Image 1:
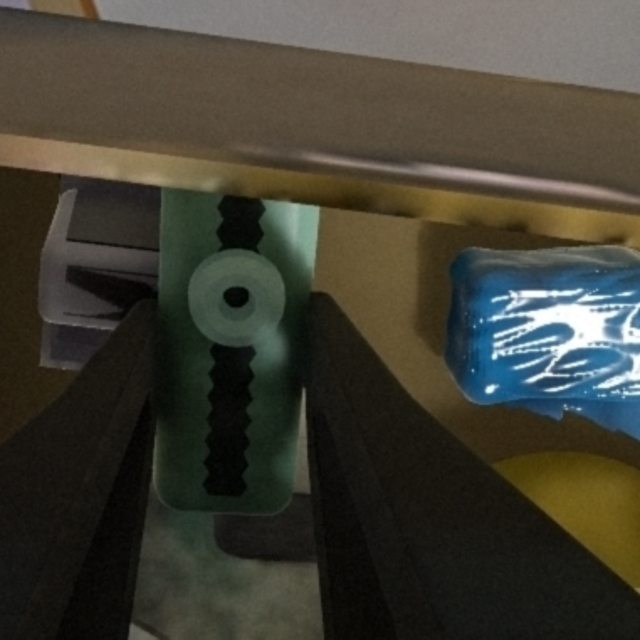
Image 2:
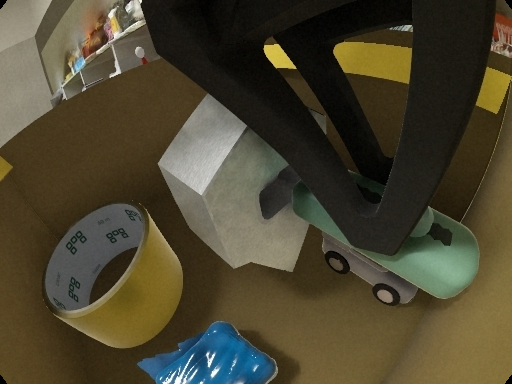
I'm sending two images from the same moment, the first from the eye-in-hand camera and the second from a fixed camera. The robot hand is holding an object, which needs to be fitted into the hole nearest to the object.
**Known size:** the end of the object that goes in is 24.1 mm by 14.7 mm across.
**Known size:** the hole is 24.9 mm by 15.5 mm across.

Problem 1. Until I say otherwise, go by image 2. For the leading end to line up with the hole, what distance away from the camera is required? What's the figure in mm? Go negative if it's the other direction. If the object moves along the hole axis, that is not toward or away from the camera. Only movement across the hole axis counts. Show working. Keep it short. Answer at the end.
Image 2: leading end at (305, 183), hole at (285, 187)
Image 1: leading end at (221, 496), hole at (287, 524)
Let g be the gap along the axis, d the offset away from image 2's camera, and s the offset downward in image 2
s ≈ -4.1 mm
In image 2 it looks 6.6 mm out along the axis: 0.85 g + 0.53 d + 0.02 s = 6.6
In image 1 it looks -11.8 mm across the axis (right is positive): -0.81 d + 0.58 s = -11.8
Solving: g = 0.6 mm, d = 11.6 mm
Final answer: -11.6
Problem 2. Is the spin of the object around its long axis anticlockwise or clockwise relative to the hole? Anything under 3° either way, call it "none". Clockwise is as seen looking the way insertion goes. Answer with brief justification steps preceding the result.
Across its leading end, its midline runs from (305, 195) to (306, 171)
Matched to the hole, that would run from (305, 195) to (305, 171)
So it's rolled about 0°
Final answer: none
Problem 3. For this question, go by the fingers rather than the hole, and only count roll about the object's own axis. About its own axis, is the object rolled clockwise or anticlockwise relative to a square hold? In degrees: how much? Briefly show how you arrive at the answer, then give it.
Across its leading end, its midline runs from (305, 195) to (306, 171)
Square in the fingers, that would run from (304, 195) to (306, 170)
So it's rolled about 2° anticlockwise
Final answer: Anticlockwise, 2°
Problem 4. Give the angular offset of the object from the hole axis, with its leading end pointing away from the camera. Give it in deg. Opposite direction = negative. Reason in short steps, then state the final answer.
If it were straight, the object would be seen about 62° from end-on
It's seen about 64° from end-on
Its tail end leans 64 - 62 = 2° further from the camera, so its leading end points nearer to the camera
Final answer: -2
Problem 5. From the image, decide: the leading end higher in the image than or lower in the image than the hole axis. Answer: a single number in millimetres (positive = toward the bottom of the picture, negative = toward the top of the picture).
-4.1
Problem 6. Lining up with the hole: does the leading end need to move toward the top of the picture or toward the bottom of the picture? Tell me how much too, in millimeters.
Down, 4.1 mm
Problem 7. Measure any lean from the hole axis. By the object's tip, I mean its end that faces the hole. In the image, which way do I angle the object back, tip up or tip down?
Tip down
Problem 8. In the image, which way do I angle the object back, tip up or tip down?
Tip down
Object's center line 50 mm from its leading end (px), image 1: (238, 221)
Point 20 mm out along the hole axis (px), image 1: (296, 420)
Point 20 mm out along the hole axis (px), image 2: (336, 210)
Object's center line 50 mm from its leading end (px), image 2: (426, 245)
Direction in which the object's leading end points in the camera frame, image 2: [-0.70, -0.40, 0.59]
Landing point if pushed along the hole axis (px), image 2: (304, 183)
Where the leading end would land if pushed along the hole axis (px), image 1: (221, 499)
